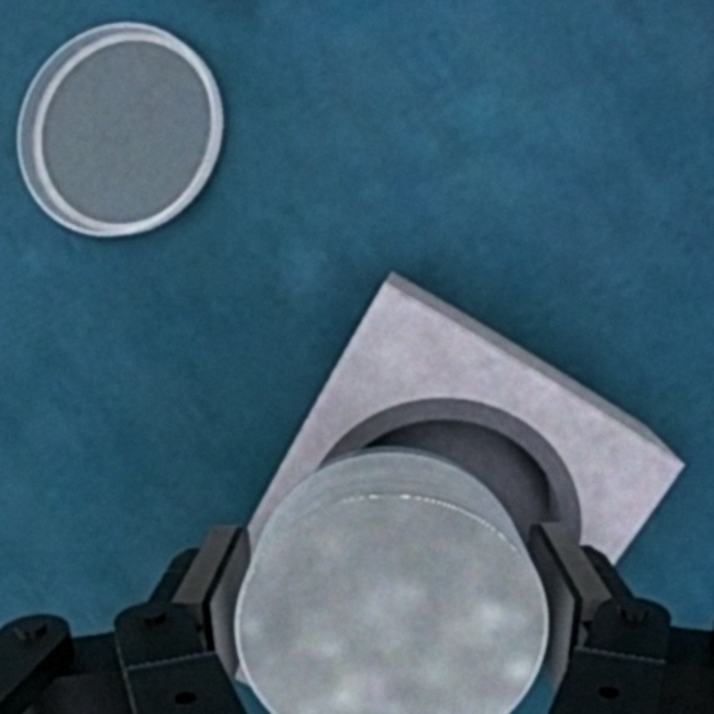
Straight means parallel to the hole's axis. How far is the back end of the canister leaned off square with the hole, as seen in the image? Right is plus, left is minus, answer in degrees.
4°

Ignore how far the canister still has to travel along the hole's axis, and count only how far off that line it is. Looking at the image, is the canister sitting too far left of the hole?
Yes

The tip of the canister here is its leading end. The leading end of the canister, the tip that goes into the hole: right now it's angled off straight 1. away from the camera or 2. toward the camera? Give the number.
1

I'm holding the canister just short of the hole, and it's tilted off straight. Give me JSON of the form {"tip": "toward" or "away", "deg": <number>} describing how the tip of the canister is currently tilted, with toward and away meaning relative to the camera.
{"tip": "away", "deg": 2}

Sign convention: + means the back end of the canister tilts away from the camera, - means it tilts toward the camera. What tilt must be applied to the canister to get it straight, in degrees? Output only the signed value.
+2
